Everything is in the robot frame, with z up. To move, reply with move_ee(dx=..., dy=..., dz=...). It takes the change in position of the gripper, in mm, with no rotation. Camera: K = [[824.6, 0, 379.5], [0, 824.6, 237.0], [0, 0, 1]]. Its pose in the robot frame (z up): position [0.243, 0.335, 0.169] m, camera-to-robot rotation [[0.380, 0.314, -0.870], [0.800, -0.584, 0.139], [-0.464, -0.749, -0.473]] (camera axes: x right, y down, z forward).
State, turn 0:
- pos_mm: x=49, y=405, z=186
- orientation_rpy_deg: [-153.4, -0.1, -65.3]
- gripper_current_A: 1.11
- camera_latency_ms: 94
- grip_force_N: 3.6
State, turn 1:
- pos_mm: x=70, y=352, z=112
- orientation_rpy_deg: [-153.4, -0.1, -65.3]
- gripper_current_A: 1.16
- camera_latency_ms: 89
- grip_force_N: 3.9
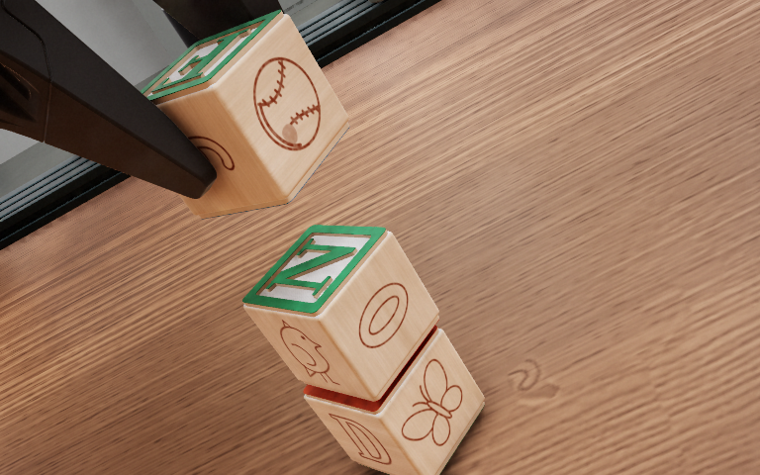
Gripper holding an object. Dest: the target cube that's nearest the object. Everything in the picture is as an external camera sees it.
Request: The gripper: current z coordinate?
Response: 112 mm
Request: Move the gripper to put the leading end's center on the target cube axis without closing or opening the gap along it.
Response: move_ee(dx=-1, dy=-5, dz=0)
